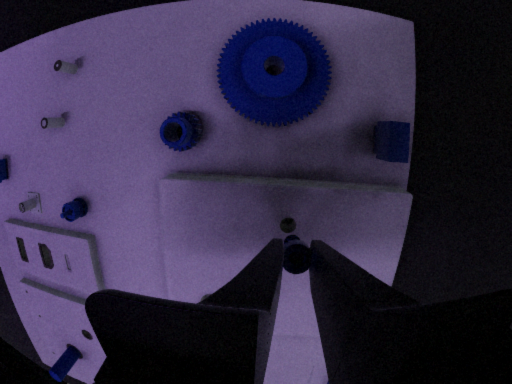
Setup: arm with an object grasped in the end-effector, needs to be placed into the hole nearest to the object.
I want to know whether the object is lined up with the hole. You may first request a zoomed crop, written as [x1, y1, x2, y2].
[230, 190, 330, 290]
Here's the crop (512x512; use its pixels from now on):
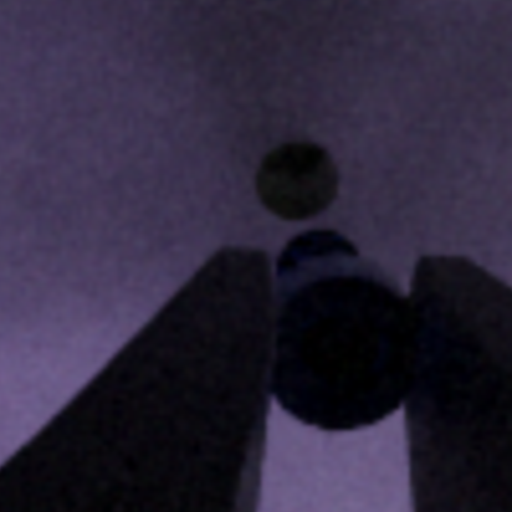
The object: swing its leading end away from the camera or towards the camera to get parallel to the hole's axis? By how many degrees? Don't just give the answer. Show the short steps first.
If it were straight, the object would be seen about 25° from end-on
It's seen about 14° from end-on
Its rear end leans 25 - 14 = 11° towards the camera, so its leading end points away from the camera
=> 11° towards
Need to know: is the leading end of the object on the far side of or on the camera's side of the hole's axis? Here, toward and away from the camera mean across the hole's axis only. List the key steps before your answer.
Leading end at [318, 268], hole at [297, 181]
Gap along the axis ≈ 17.4 mm
Pushed straight in, it lands at [306, 203]
Its miss has a component of 23.2 px away from the camera
Scale that way ≈ 8.5 px/mm
Offset = 23.2 / 8.5 = 2.7 mm
=> far side
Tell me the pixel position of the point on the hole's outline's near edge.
[290, 143]
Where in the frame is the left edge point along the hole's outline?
[257, 189]
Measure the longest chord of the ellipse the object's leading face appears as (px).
85
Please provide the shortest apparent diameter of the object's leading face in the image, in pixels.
81
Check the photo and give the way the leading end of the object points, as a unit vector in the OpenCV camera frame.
[0.08, -0.06, 1.00]
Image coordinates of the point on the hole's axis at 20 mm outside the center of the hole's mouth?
[311, 254]
